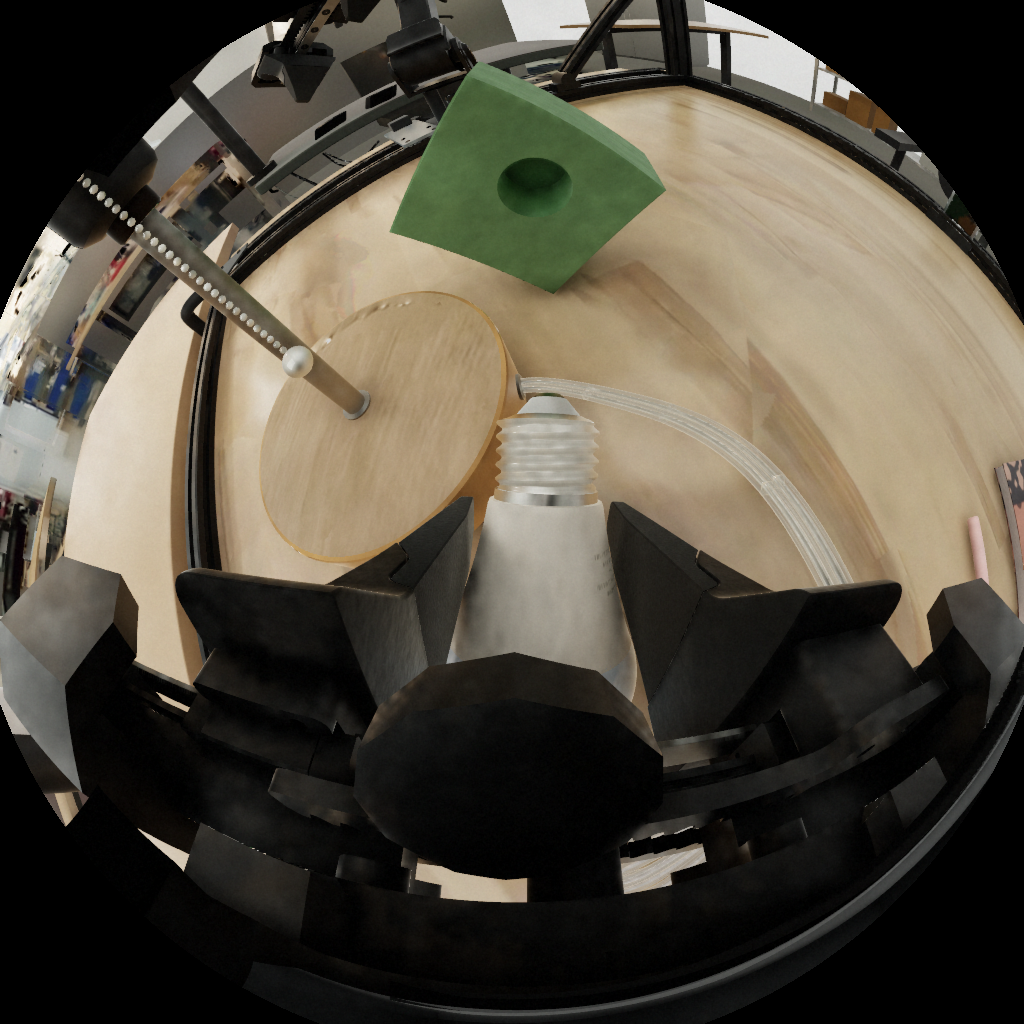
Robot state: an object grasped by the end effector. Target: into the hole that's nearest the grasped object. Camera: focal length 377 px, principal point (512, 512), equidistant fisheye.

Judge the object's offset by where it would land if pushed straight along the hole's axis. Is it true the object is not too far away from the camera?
No
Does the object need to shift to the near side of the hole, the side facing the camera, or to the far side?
near
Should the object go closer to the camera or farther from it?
Closer
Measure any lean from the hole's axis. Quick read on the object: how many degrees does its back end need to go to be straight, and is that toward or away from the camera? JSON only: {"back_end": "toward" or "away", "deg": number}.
{"back_end": "toward", "deg": 23}
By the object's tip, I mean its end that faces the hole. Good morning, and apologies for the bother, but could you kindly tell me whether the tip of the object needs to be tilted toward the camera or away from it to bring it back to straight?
Away
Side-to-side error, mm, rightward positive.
3.2 mm
